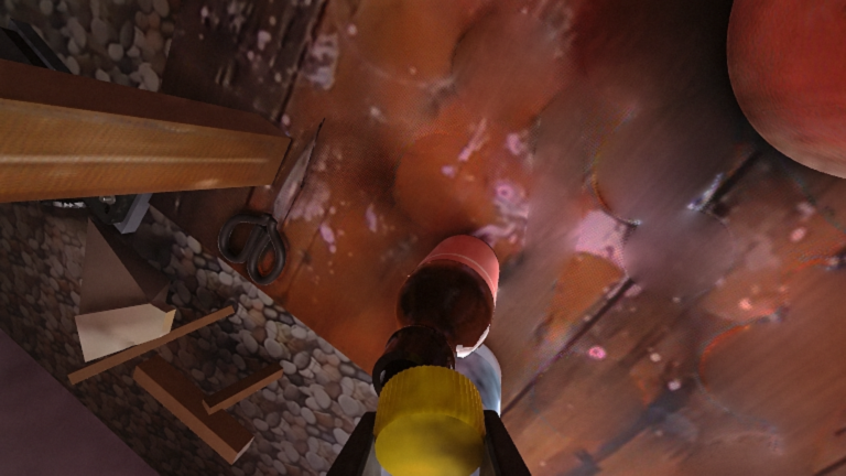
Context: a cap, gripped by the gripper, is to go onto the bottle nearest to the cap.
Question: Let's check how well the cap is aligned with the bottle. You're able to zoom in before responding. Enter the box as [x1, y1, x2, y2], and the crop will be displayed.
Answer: [360, 236, 600, 476]
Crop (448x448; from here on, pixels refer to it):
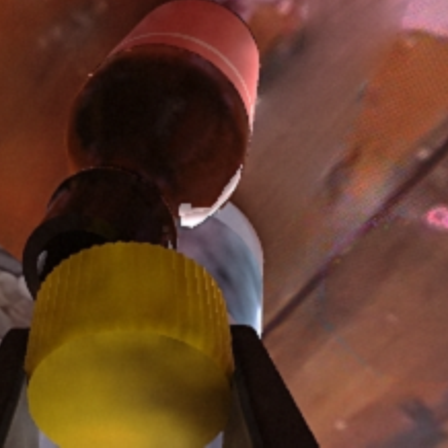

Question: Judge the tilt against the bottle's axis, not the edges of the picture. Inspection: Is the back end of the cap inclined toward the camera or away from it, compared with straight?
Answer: The back end is inclined 4° away from the camera.

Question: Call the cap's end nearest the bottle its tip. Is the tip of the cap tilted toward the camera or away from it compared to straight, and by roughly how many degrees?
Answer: Toward the camera, 4°

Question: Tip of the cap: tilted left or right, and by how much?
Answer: Left by 17°

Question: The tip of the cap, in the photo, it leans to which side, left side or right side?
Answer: left

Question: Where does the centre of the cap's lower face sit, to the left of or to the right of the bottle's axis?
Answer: Right

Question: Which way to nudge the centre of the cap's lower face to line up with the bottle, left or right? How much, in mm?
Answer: Left, 8.9 mm

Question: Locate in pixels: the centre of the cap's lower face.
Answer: [130, 314]

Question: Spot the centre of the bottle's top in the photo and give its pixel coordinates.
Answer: [87, 278]

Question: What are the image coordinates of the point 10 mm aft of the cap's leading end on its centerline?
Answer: [129, 374]

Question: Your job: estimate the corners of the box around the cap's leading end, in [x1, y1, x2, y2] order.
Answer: [34, 241, 225, 378]

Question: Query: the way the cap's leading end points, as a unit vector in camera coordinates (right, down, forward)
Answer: [0.03, -0.38, 0.93]

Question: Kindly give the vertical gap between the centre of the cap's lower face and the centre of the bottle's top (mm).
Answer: 5.3 mm

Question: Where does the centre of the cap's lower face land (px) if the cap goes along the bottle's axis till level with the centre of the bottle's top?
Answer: [137, 291]

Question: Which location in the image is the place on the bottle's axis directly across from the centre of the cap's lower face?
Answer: [76, 300]
